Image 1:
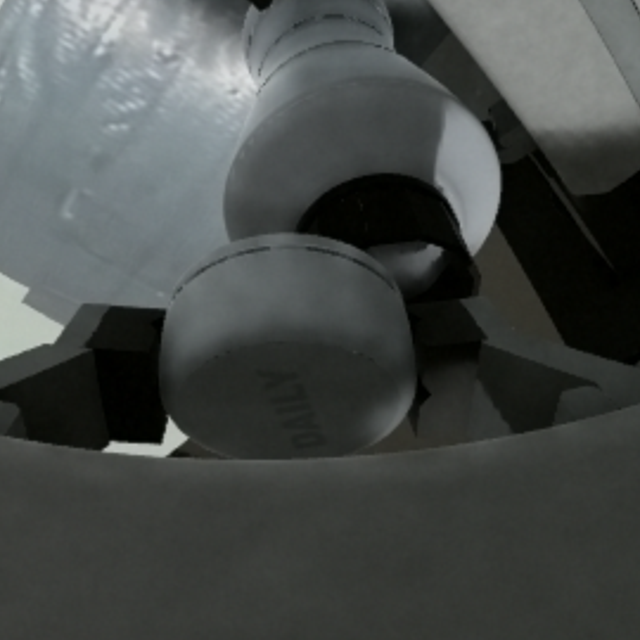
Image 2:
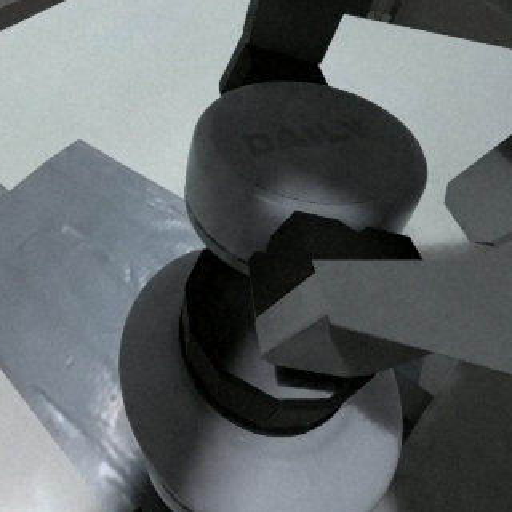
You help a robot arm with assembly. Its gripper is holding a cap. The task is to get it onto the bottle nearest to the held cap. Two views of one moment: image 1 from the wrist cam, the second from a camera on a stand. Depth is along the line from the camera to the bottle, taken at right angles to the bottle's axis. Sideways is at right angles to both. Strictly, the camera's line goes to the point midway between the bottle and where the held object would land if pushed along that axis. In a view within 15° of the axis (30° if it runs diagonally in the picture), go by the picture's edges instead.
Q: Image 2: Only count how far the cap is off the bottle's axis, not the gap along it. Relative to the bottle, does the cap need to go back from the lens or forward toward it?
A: Forward toward the lens, 19.1 mm.

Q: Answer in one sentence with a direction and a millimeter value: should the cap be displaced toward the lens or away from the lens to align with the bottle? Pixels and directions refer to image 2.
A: It should be displaced 19.1 mm toward the lens.

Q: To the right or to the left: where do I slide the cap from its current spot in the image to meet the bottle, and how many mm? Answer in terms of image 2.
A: To the right, 6.7 mm

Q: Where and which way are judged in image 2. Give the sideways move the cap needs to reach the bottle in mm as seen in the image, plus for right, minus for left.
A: +6.7 mm
